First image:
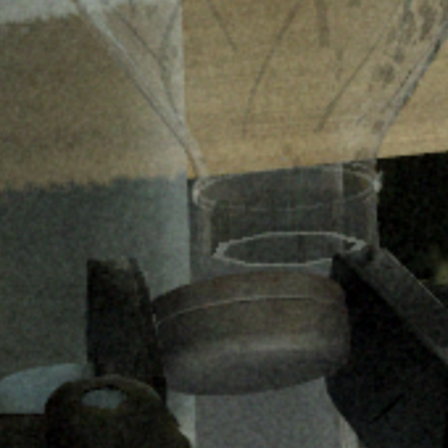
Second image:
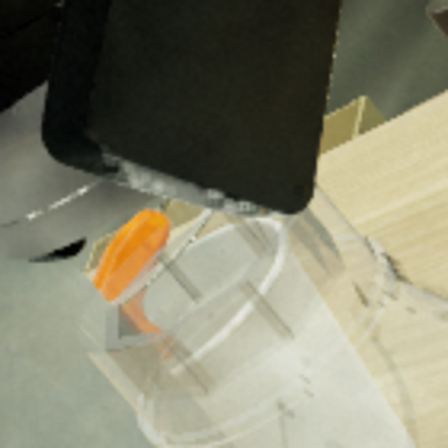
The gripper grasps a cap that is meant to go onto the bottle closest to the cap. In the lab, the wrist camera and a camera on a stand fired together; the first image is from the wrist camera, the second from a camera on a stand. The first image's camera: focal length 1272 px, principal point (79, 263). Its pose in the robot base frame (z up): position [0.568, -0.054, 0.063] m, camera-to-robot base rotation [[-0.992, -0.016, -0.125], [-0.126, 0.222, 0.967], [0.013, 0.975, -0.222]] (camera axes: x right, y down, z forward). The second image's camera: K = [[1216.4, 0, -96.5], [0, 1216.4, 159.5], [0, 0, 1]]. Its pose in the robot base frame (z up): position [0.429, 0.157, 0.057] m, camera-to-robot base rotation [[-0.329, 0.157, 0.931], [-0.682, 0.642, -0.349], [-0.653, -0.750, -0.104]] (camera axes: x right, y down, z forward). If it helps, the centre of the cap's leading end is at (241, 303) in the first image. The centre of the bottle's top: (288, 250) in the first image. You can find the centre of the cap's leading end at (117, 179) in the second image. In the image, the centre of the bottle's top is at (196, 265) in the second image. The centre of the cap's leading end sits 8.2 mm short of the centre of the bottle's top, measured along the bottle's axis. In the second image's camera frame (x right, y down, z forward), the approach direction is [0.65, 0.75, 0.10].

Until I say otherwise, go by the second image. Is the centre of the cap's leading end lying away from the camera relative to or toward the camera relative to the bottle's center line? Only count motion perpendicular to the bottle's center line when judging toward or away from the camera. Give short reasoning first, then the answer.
The second image: leading end at (117, 179), bottle at (196, 265)
The first image: leading end at (241, 303), bottle at (288, 250)
Let g be the gap along the axis, d the offset away from the second image's camera, and s the offset to the right in the second image
s ≈ -0.4 mm
In the second image it looks 10.4 mm out along the axis: 0.95 g + 0.32 d = 10.4
In the first image it looks -6.3 mm across the axis (right is positive): -0.71 d + 0.7 s = -6.3
Solving: g = 8.1 mm, d = 8.5 mm
Final answer: away
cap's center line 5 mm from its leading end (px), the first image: (246, 340)
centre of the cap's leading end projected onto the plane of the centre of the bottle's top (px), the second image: (173, 245)
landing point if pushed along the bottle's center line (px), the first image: (239, 242)
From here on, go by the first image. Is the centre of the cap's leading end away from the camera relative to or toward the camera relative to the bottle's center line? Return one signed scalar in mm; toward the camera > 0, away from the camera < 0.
+5.6
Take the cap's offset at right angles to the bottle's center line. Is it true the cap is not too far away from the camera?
Yes
